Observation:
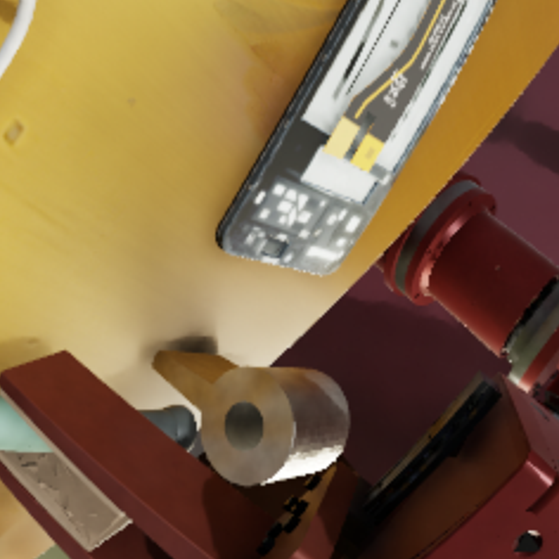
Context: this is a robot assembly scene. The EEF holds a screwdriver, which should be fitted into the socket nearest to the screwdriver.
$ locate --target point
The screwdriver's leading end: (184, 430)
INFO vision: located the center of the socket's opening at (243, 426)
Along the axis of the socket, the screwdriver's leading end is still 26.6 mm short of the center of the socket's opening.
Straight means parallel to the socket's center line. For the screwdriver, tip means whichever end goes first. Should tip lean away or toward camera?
away

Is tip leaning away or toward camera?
toward

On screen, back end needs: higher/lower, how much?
Lower, 3°

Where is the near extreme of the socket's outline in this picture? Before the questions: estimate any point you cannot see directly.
(263, 424)

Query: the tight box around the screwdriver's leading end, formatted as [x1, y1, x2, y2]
[168, 406, 201, 453]

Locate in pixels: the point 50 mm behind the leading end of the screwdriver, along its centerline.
(26, 423)

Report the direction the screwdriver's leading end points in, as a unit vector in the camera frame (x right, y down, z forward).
[0.78, 0.22, 0.58]

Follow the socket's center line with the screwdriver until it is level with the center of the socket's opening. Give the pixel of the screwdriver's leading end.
(243, 426)

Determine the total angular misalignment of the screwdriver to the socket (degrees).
3°
